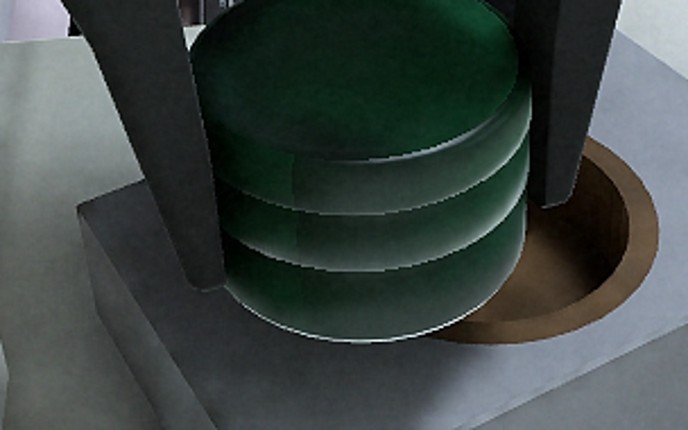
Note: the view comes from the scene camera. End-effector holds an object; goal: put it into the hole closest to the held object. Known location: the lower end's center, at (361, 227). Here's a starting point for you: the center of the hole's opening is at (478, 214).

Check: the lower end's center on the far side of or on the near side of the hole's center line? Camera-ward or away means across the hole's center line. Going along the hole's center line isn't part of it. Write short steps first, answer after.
Lower end at (361, 227), hole at (478, 214)
Gap along the axis ≈ 14.3 mm
Pushed straight in, it lands at (366, 322)
Its miss has a component of 108.1 px to the near side
Scale that way ≈ 5.98 px/mm
Offset = 108.1 / 5.98 = 18.1 mm
Final answer: Near side
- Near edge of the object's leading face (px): (357, 346)
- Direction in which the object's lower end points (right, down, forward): [0.09, 0.85, 0.52]
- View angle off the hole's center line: 48 deg
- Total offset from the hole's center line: 22.4 mm
